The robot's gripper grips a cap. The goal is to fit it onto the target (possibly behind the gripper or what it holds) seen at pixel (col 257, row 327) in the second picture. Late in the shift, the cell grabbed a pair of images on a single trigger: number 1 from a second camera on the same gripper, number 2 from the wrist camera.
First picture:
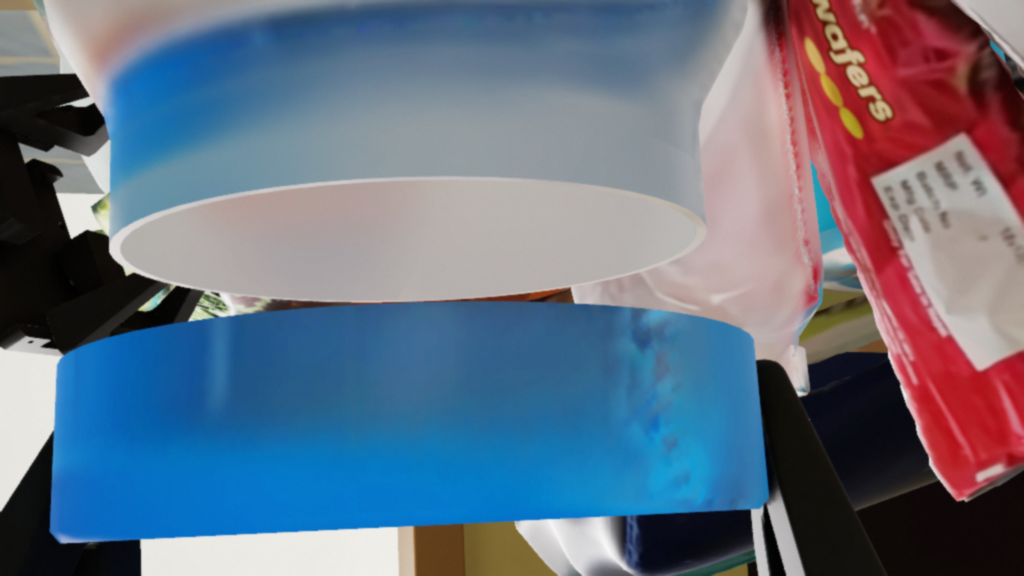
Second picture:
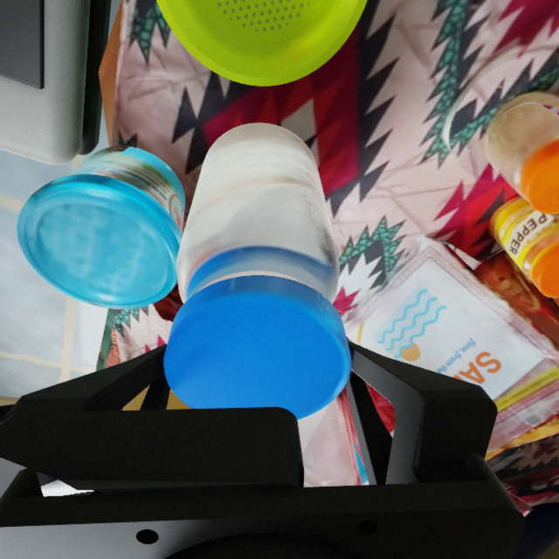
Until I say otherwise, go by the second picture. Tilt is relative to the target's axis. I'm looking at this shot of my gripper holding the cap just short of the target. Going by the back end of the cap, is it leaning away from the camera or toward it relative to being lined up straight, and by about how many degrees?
Toward the camera, 2°
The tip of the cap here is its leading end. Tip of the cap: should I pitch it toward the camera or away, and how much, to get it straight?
Toward, 2°
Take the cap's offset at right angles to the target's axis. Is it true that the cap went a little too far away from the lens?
No
